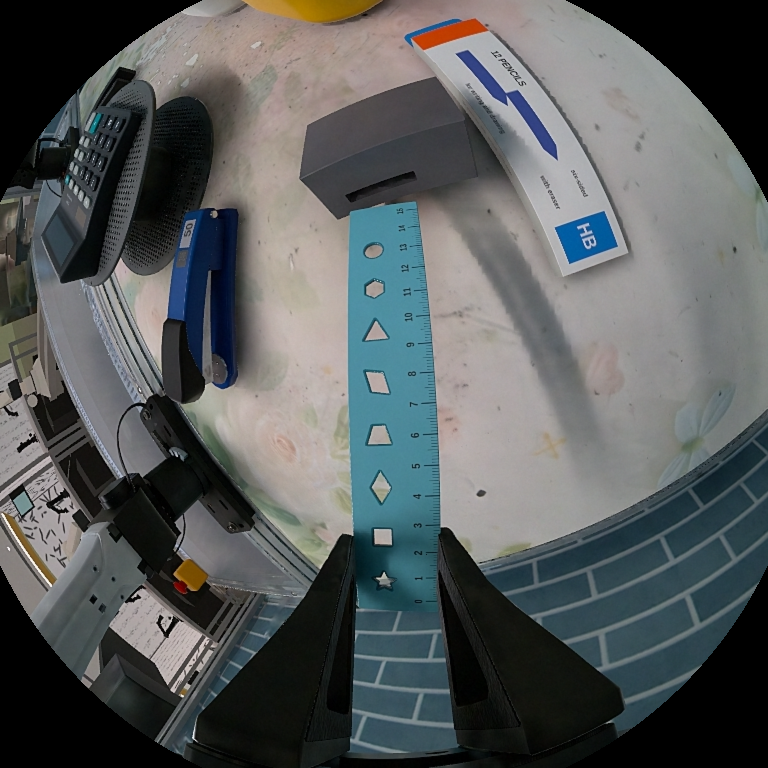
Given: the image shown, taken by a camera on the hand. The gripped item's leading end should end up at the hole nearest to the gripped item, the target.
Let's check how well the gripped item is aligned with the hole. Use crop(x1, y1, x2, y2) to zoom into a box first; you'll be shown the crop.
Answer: crop(210, 50, 600, 440)
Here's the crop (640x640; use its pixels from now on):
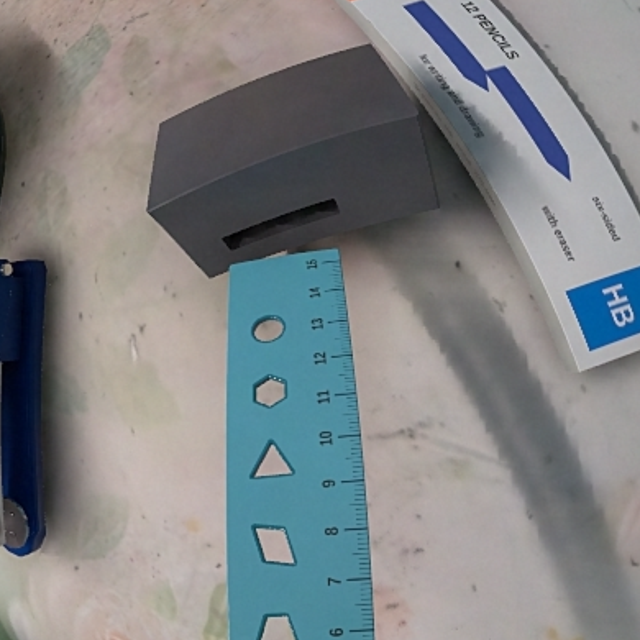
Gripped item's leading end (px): [283, 257]
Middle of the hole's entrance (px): [280, 224]
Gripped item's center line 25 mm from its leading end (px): [287, 329]
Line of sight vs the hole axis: 41 deg
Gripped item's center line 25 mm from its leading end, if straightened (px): [293, 328]

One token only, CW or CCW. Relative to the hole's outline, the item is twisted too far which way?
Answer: CW

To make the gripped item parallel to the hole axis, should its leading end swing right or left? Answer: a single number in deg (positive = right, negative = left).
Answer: -4

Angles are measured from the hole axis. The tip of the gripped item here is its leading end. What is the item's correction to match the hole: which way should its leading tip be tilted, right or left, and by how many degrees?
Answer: Left, 4 degrees

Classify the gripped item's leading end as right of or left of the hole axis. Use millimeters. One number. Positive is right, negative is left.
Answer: -0.3

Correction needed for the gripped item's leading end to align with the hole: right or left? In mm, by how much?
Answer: 0.3 mm right

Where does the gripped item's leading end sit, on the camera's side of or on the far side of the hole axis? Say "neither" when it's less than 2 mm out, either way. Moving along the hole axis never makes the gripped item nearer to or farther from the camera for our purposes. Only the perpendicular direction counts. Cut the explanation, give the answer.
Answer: neither

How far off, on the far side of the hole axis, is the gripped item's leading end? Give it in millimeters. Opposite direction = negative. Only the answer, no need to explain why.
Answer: -0.1
